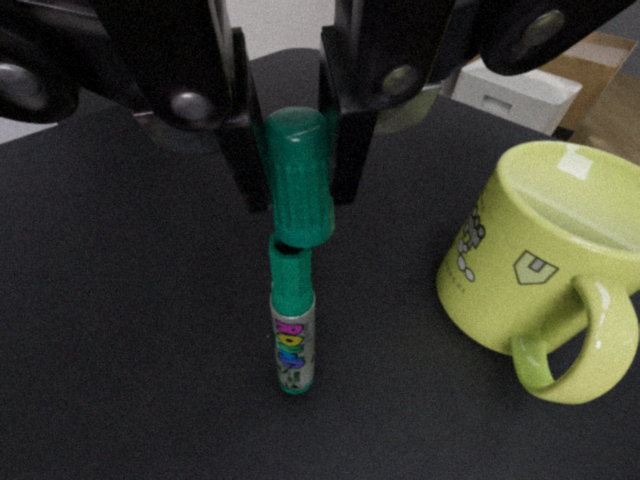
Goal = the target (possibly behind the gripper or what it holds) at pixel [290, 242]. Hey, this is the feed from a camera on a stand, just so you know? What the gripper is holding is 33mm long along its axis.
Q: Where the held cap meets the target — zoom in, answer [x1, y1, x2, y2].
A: [220, 70, 430, 280]
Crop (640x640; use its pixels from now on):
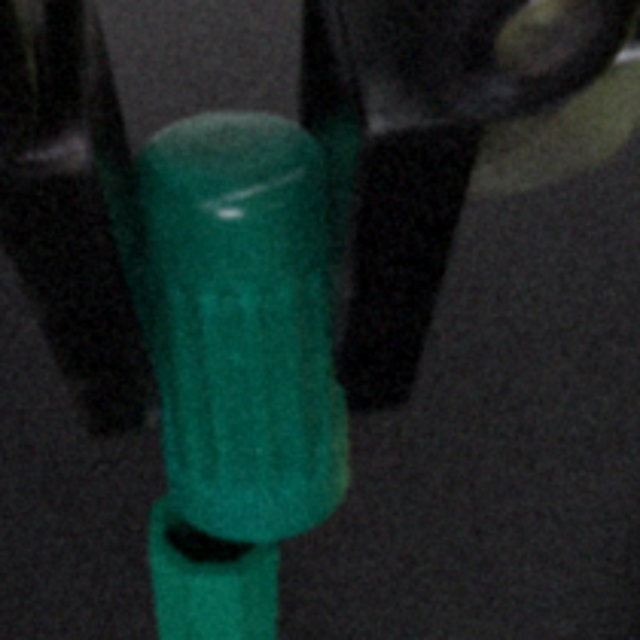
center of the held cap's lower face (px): (260,477)
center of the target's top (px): (214,524)
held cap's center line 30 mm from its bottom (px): (232,180)
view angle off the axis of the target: 41°
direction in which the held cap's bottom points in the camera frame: [0.03, 0.70, 0.71]
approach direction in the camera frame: [-0.04, 0.66, 0.75]
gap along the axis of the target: 3 mm
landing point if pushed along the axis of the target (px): (260,501)
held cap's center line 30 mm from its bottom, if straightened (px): (263,193)

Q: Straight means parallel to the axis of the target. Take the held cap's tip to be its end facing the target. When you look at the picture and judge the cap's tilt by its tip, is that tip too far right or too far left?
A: The tip is too far right.

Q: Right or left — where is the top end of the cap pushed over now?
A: It is pushed over to the left.

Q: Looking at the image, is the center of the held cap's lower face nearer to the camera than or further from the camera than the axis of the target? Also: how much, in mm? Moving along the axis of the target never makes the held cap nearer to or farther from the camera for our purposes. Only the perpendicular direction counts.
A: further, 3 mm

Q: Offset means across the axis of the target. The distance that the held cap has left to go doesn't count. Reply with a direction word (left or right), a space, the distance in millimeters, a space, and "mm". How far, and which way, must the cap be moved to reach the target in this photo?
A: left 4 mm

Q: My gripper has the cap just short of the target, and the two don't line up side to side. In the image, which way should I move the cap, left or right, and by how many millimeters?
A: Left, 4 mm

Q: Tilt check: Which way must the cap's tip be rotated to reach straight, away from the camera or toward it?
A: The tip must be rotated 4° away from the camera.
